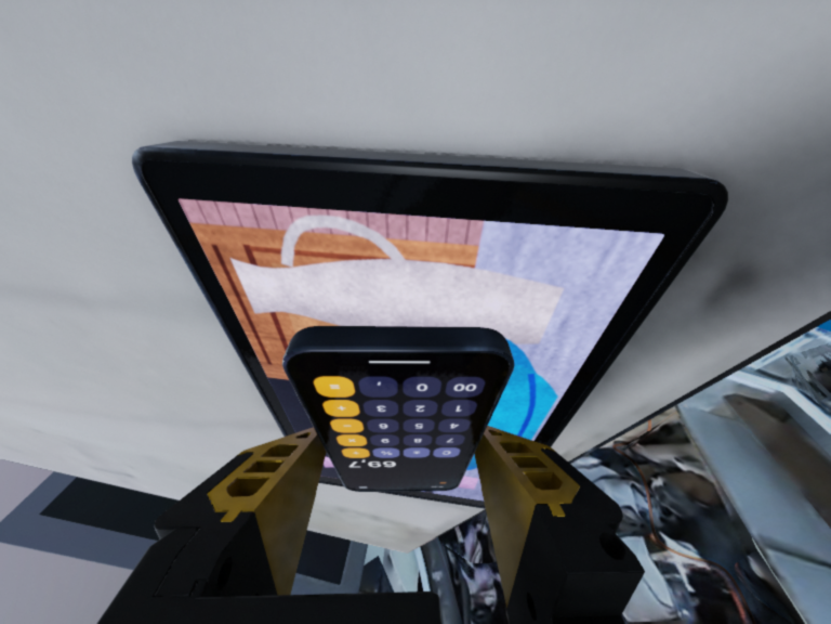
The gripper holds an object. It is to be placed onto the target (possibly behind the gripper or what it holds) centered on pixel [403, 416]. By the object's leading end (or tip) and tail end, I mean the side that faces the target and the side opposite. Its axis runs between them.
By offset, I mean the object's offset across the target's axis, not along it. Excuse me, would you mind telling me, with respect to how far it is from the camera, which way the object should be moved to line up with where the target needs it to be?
Farther from the camera

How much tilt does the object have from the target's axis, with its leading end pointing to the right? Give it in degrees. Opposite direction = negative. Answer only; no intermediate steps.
-8

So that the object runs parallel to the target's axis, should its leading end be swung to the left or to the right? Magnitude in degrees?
8° right

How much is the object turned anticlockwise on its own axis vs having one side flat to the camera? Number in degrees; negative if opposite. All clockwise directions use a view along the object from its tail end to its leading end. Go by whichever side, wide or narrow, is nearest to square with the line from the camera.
+1

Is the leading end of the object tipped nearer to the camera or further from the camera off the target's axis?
nearer

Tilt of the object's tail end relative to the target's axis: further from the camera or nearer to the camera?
further
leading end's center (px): (401, 426)
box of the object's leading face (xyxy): [283, 322, 514, 474]
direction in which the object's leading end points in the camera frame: [-0.02, -0.68, 0.73]
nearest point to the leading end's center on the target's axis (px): (400, 435)
